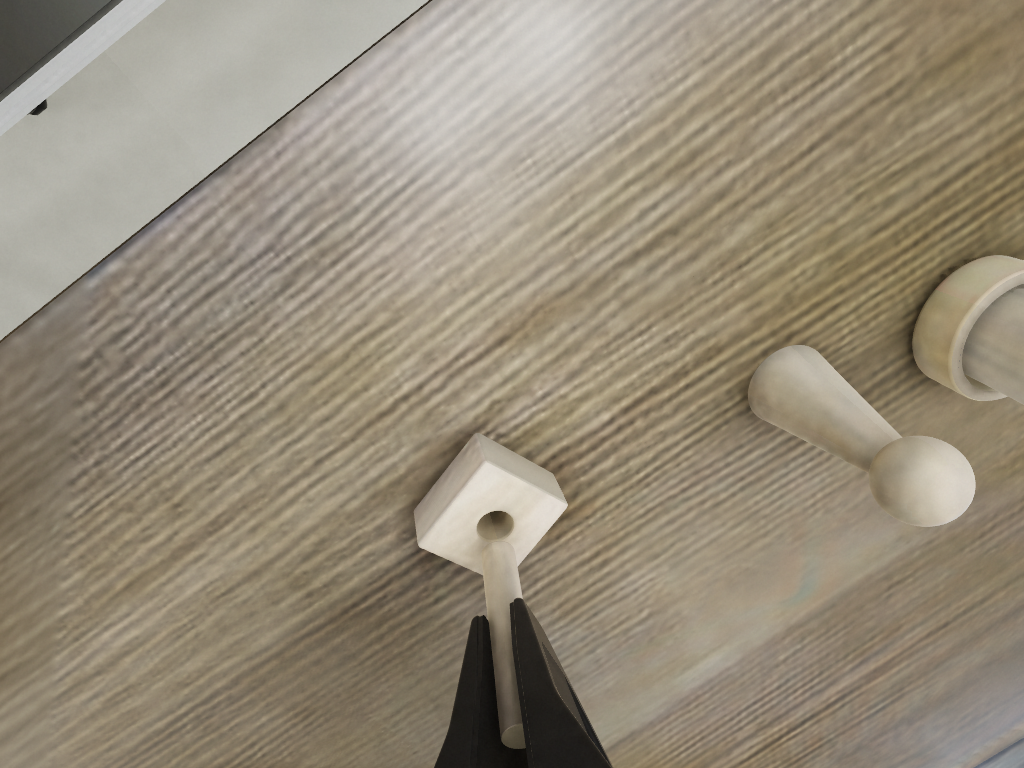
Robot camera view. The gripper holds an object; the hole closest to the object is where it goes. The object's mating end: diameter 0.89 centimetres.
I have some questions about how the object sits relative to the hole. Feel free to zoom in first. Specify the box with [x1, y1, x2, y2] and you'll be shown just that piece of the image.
[400, 460, 580, 640]
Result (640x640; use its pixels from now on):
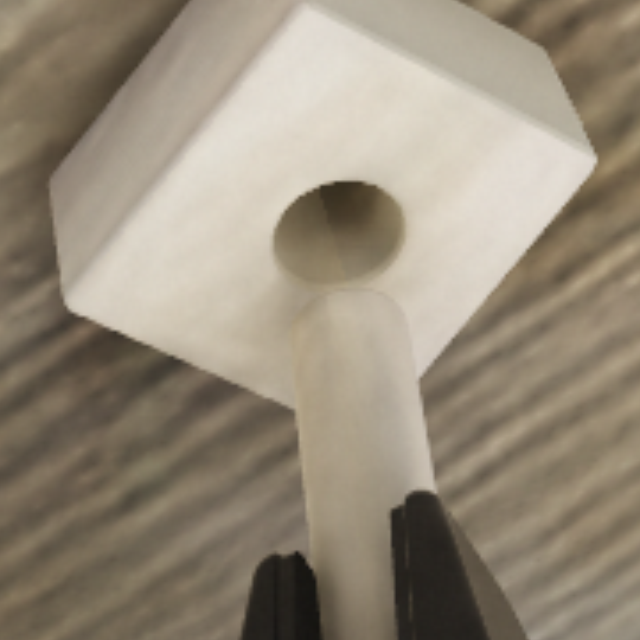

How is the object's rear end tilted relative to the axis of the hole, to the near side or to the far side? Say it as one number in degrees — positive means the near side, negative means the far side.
-5

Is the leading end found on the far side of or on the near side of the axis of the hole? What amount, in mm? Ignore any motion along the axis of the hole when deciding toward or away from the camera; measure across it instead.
Far side, 5.1 mm

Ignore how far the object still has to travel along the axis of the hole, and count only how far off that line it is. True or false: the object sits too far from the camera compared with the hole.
True
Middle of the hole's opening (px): x=339, y=239
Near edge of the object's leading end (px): x=334, y=285
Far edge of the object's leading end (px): x=360, y=367
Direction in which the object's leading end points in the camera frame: [-0.13, -0.52, 0.84]
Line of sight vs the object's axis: 47°
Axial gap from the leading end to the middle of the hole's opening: 3.5 mm
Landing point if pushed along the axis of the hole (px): x=338, y=296
